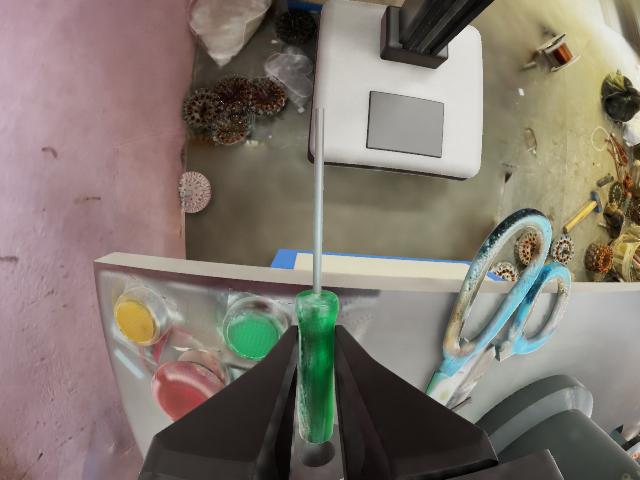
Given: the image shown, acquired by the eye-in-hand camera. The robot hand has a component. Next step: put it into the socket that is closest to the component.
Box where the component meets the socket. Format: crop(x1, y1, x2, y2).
crop(210, 280, 410, 480)
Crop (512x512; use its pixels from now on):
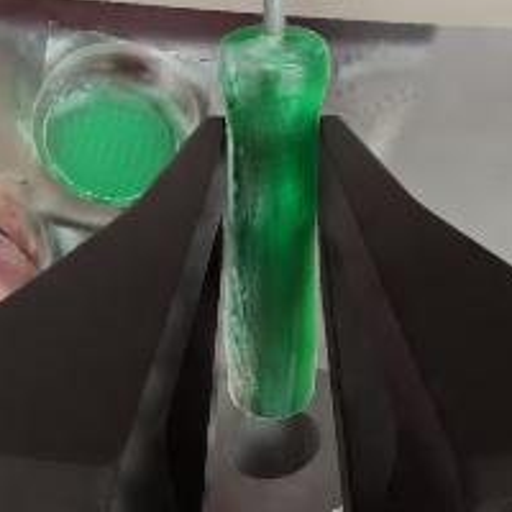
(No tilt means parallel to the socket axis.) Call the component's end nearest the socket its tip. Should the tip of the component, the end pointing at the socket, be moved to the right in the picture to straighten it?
Yes
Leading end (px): (271, 402)
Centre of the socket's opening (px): (273, 442)
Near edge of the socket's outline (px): (286, 476)
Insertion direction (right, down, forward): [0.21, 0.96, 0.19]
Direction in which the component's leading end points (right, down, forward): [-0.01, 0.98, 0.19]
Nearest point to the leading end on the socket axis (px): (258, 404)
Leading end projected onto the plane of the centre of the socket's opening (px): (285, 440)
